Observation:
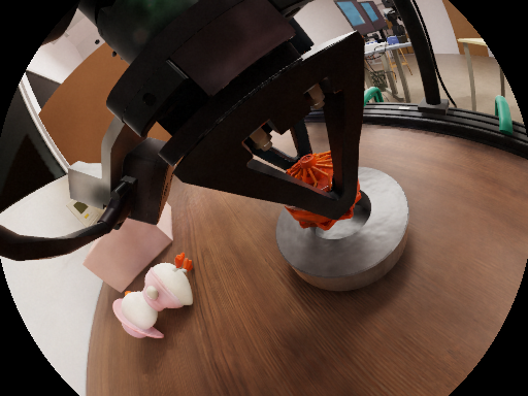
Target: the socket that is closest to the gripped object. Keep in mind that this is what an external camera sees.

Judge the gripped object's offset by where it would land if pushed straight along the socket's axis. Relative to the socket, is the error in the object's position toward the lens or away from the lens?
Toward the lens

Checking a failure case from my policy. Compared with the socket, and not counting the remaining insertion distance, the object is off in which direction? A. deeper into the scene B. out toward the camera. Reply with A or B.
B
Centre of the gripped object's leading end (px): (325, 202)
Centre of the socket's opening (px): (338, 210)
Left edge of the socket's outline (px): (307, 222)
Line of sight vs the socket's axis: 44 degrees
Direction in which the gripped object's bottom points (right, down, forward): [0.48, 0.71, 0.52]
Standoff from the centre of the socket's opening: 19.3 mm
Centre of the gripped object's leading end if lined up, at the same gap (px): (331, 192)
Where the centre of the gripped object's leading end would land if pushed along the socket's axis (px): (333, 219)
